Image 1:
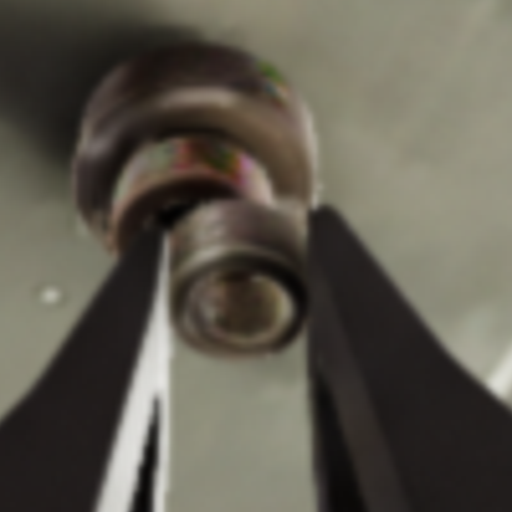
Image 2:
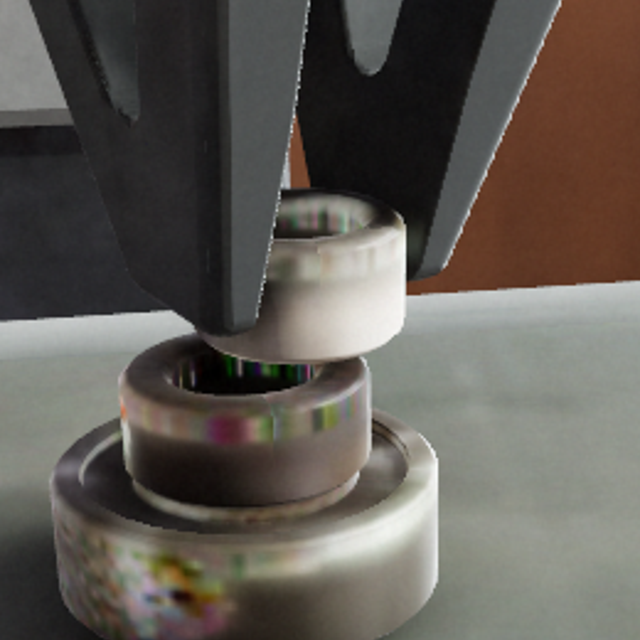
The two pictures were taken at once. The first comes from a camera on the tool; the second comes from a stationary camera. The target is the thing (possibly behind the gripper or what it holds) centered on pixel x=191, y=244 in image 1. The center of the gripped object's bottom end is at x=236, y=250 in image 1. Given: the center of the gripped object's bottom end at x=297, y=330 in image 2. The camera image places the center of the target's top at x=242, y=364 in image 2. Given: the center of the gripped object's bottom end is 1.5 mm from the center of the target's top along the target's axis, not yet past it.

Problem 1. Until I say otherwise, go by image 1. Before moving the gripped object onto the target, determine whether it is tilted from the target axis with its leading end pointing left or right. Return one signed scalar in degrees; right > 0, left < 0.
-1
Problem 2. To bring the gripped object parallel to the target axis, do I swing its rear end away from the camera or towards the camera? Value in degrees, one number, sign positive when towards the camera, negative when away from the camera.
1
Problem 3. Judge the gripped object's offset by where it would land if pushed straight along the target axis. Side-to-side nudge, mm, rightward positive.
-5.1 mm
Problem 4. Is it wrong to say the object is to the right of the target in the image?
No
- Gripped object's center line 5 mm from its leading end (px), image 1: x=237, y=283
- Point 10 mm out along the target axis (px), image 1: x=188, y=310
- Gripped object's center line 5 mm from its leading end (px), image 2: x=297, y=267
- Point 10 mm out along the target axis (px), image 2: x=236, y=235
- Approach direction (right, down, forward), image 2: [0.05, 0.89, 0.46]
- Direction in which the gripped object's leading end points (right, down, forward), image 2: [0.03, 0.88, 0.48]
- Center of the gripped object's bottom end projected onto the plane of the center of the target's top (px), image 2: x=298, y=349
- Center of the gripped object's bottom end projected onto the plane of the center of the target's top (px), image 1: x=236, y=240
